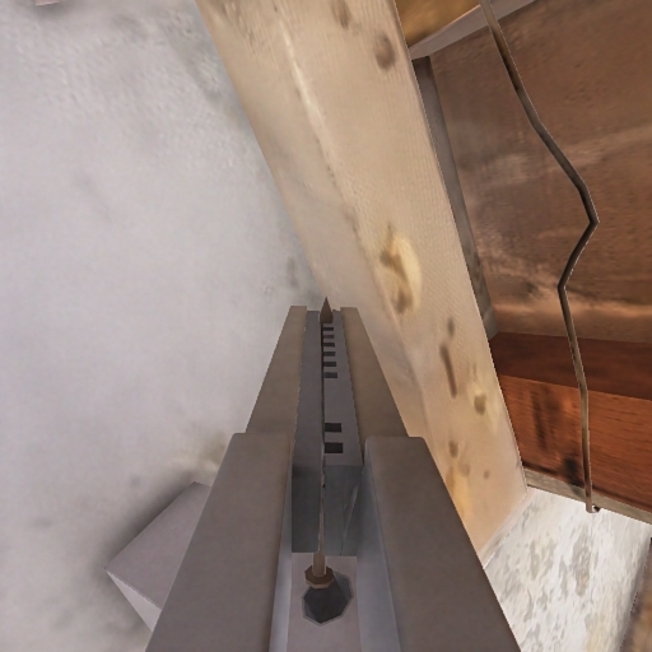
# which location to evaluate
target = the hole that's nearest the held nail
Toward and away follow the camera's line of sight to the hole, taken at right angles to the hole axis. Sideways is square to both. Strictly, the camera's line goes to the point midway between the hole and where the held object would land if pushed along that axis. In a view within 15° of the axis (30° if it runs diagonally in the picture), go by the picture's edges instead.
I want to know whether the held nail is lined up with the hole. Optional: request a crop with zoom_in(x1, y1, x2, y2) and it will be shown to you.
zoom_in(180, 420, 390, 630)
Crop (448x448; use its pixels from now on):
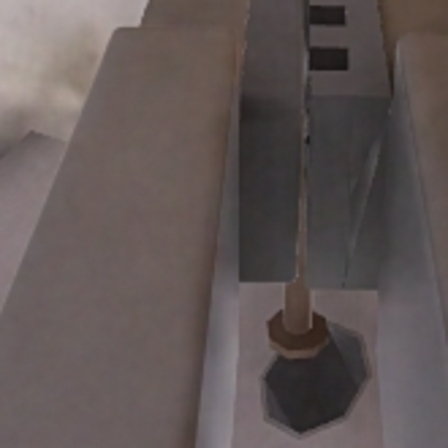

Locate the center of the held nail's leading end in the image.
(297,335)

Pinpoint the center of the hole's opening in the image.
(314,376)

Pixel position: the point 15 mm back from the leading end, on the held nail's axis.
(300,202)

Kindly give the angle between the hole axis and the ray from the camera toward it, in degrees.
42

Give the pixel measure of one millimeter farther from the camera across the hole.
8.0

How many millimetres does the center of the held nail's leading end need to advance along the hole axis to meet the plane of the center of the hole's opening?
6.1 mm

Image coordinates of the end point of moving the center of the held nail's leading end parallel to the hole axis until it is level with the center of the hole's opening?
(318,375)

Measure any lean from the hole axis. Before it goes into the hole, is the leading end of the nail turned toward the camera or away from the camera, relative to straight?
toward

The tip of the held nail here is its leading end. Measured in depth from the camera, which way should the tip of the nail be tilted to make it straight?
Away from the camera
